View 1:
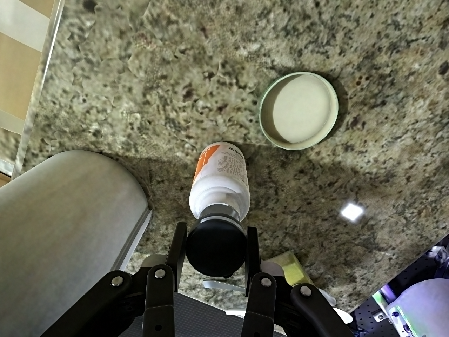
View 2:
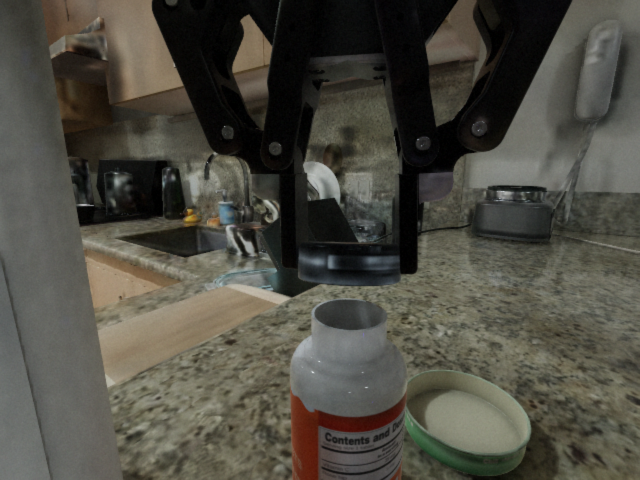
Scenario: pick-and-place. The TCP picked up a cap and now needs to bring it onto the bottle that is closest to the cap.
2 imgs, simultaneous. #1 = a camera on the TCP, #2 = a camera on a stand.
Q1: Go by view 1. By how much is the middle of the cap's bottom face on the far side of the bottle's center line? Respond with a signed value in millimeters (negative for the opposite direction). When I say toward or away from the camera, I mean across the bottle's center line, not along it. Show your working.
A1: View 1: leading end at (217, 239), bottle at (218, 220)
View 2: leading end at (348, 278), bottle at (349, 313)
Let g be the gap along the axis, d the offset away from view 1's camera, and s the offset to the right in view 1
s ≈ -0.2 mm
In view 1 it looks 12.8 mm out along the axis: 0.61 g + 0.79 d = 12.8
In view 2 it looks 13.3 mm out along the axis: 0.91 g - 0.42 d - 0.02 s = 13.3
Solving: g = 16.3 mm, d = 3.6 mm
=> 3.6

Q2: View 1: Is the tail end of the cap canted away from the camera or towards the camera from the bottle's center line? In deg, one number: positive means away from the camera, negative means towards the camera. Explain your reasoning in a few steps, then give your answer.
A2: If it were straight, the cap would be seen about 41° from end-on
It's seen about 29° from end-on
Its tail end leans 41 - 29 = 12° towards the camera, so its leading end points away from the camera
=> -12
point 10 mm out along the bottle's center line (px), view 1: (218, 229)
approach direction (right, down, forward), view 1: [0.01, -0.44, 0.90]
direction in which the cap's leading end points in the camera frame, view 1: [0.01, -0.24, 0.97]
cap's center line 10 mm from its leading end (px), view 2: (349, 253)
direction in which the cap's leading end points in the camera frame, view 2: [-0.02, 1.00, 0.01]
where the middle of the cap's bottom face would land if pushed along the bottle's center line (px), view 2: (347, 316)
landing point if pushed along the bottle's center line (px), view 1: (218, 224)
